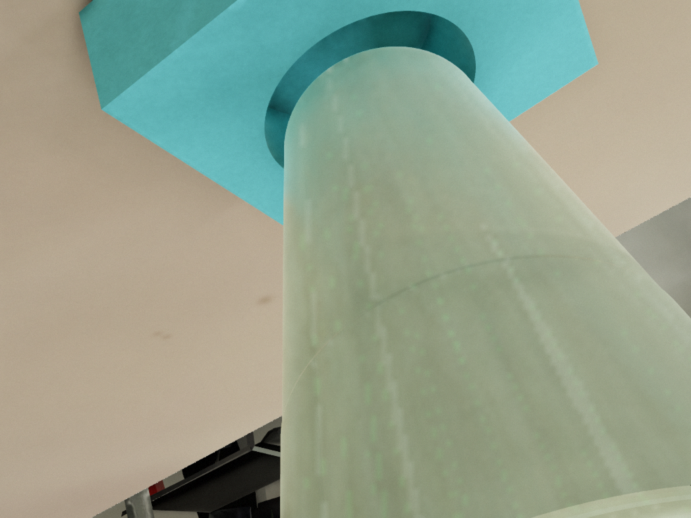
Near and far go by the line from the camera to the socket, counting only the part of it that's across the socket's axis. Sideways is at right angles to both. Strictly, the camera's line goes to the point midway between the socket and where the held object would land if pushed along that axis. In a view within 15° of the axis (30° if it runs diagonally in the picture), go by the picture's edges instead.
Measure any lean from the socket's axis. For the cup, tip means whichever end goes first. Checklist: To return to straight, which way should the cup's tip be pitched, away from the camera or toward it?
The tip should be pitched 22.1° toward the camera.
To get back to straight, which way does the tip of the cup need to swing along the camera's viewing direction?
Toward the camera
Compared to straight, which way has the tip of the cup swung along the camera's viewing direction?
Away from the camera
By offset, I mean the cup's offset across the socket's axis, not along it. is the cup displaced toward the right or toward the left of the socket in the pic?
toward the left
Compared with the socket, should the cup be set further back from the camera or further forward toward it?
Further forward
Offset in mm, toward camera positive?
-3.7 mm
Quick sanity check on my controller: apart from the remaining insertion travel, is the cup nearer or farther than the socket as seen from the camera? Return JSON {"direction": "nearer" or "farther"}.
{"direction": "farther"}
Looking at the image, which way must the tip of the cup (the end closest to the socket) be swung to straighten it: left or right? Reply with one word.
left
